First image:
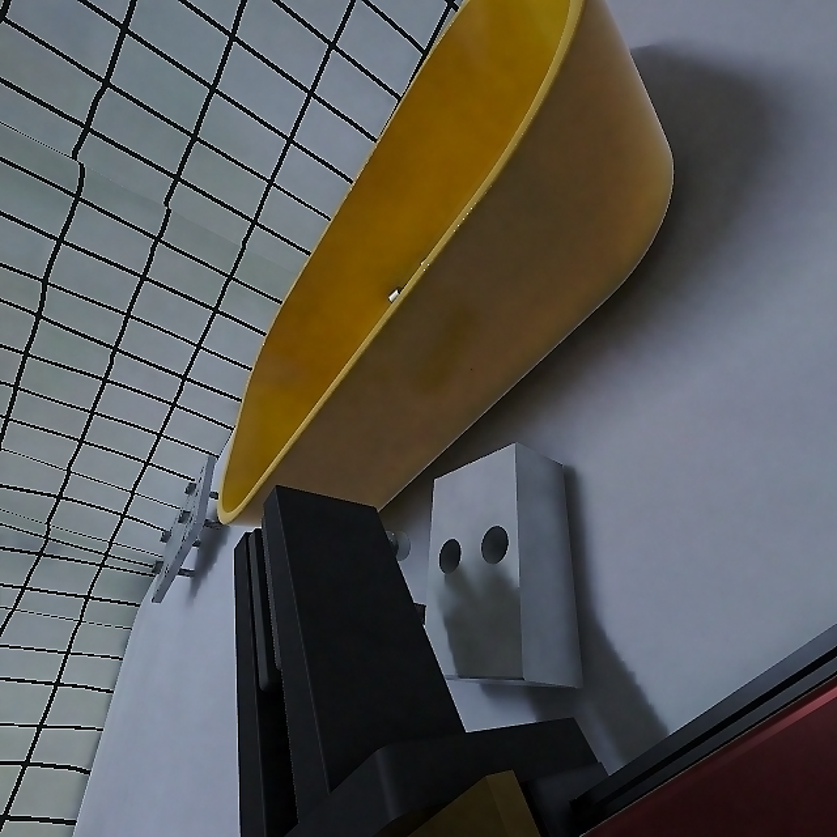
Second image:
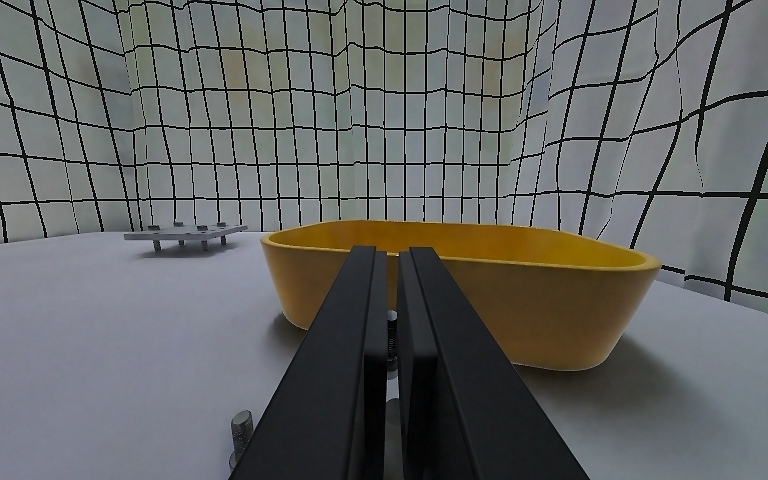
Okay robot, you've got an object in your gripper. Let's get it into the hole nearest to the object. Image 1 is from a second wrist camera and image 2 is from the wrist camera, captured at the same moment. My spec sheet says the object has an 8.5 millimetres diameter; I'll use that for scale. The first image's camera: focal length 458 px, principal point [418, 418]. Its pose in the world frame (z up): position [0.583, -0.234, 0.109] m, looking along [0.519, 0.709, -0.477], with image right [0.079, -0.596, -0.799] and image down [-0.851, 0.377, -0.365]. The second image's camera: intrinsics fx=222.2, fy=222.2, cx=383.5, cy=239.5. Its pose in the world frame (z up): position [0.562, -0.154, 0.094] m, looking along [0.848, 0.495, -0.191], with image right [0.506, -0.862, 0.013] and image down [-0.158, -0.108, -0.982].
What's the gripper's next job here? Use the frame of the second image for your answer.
Swing the object's back end 20° to the far side, pivoting on its leading end. Shift the object 3 mm right and 2 mm to the near side. Then guide it straight in.
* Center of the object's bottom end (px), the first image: [400, 545]
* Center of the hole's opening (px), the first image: [449, 556]
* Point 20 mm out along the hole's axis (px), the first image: [394, 540]
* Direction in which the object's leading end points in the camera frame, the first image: [0.67, 0.17, 0.72]
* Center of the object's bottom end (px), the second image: [388, 367]
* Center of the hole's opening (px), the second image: [397, 411]
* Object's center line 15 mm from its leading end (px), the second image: [390, 340]
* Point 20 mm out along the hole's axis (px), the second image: [399, 360]
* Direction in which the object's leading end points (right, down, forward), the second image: [-0.02, 0.86, 0.51]
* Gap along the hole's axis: 15 mm
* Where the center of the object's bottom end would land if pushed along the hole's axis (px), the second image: [387, 405]
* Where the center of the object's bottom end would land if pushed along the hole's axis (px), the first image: [441, 557]
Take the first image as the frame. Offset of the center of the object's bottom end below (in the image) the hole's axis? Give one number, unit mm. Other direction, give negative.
+1
